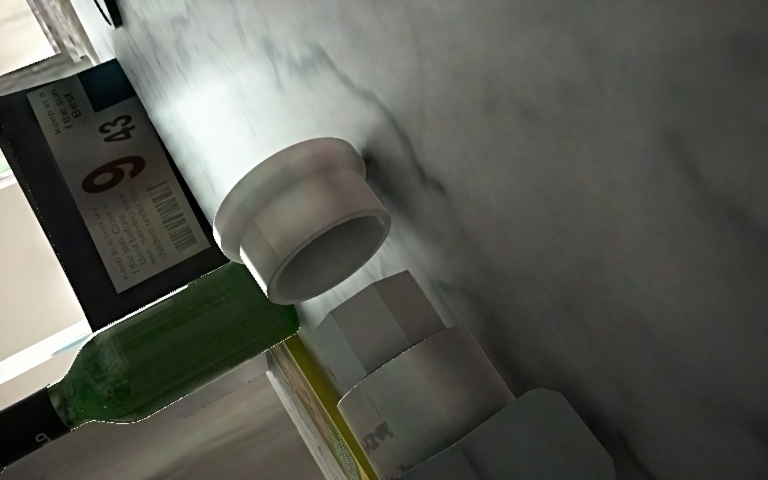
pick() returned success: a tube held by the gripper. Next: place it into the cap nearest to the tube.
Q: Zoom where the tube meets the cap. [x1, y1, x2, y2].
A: [190, 140, 510, 460]
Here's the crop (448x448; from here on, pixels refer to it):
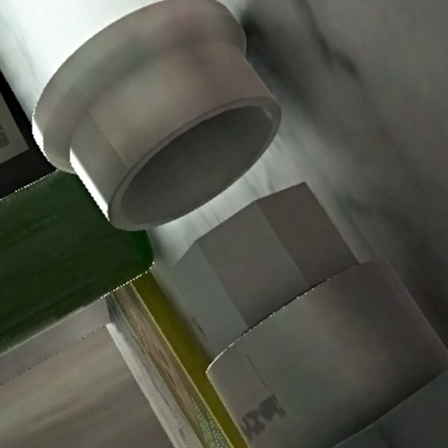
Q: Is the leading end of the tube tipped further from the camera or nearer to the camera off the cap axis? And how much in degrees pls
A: 4° nearer
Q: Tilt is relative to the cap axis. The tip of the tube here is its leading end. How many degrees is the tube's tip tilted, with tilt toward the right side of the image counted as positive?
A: 3°
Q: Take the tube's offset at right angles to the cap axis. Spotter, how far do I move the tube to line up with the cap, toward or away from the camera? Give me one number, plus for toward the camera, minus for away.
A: +3.0 mm
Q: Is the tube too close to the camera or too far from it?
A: Too far
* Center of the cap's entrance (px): (198, 167)
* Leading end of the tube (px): (243, 231)
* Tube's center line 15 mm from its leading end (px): (301, 323)
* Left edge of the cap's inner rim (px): (123, 219)
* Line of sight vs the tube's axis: 76°
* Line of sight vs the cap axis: 68°
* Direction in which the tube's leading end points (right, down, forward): [-0.53, -0.80, 0.30]
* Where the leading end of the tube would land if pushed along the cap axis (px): (202, 173)
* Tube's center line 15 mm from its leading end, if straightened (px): (305, 319)
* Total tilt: 5°
